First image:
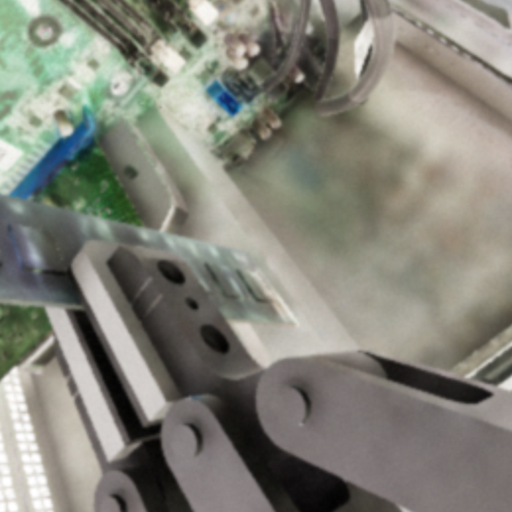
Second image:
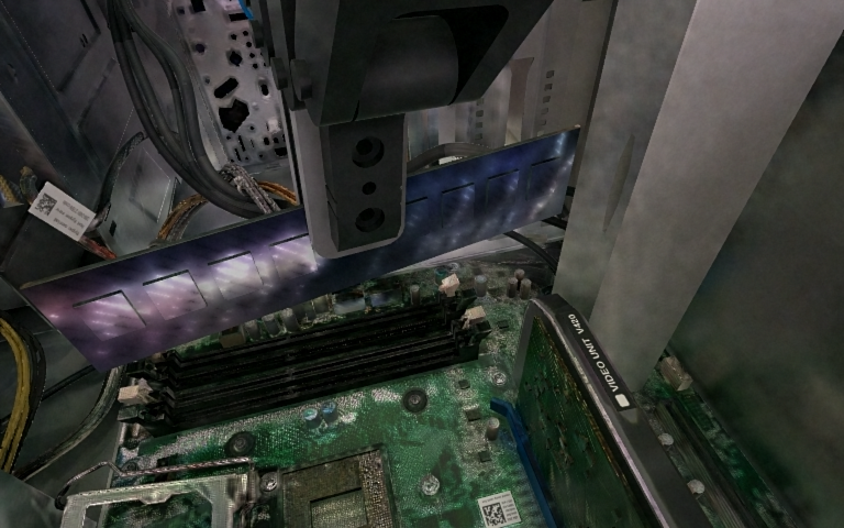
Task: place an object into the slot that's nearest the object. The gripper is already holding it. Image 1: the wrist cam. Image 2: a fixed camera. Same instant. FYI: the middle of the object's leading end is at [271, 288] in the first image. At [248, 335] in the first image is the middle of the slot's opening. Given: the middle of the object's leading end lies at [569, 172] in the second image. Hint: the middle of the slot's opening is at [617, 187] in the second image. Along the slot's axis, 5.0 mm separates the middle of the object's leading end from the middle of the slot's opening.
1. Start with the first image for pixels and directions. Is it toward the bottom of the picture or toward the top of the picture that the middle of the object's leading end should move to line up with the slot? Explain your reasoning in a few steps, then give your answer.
Leading end at [271, 288], slot at [248, 335]
Gap along the axis ≈ 5.0 mm
Pushed straight in, it lands at [278, 291]
Its miss has a component of 51.5 px toward the top of the picture
Scale that way ≈ 3.18 px/mm
Offset = 51.5 / 3.18 = 16.2 mm
Answer: Down
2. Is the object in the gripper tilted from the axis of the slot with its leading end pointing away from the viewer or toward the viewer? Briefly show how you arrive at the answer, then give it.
If it were straight, the object would be seen about 30° from end-on
It's seen about 36° from end-on
Its tail end leans 36 - 30 = 6° away from the viewer, so its leading end points toward the viewer
Answer: Toward
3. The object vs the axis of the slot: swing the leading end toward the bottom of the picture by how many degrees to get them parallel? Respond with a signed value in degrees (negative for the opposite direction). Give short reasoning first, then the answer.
Leading end at [271, 288]
50 mm back along its center line: [151, 268]
If it were straight, that would be at [175, 239]
The difference has a component of 35.1 px toward the bottom of the picture
At about 4.17 px/mm, that's 35.1 / 4.17 = 8.4 mm
Its tail end leans asin(8.4 / 50) = 10° that way, so its leading end points toward the top of the picture
Answer: 10
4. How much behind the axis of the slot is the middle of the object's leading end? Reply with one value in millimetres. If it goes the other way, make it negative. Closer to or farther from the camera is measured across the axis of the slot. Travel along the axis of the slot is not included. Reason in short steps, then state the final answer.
The first image: leading end at [271, 288], slot at [248, 335]
The second image: leading end at [569, 172], slot at [617, 187]
Let g be the gap along the axis, d the offset away from the first image's camera, and s the offset downward in the first image
s ≈ -16.2 mm
In the first image it looks -2.4 mm out along the axis: 0.51 g + 0.86 d + 0.08 s = -2.4
In the second image it looks 12.2 mm out along the axis: 0.85 g + 0.09 d - 0.51 s = 12.2
Solving: g = 5.1 mm, d = -4.3 mm
Answer: -4.3
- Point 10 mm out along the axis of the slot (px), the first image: [232, 329]
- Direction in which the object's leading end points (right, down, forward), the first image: [0.68, 0.19, 0.71]
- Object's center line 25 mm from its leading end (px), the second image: [495, 195]
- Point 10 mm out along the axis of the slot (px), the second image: [582, 194]
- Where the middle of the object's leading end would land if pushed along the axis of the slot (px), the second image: [584, 169]
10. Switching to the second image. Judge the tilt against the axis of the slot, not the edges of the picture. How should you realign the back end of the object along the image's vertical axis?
Tilt it up
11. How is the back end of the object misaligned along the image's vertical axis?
Tilted down
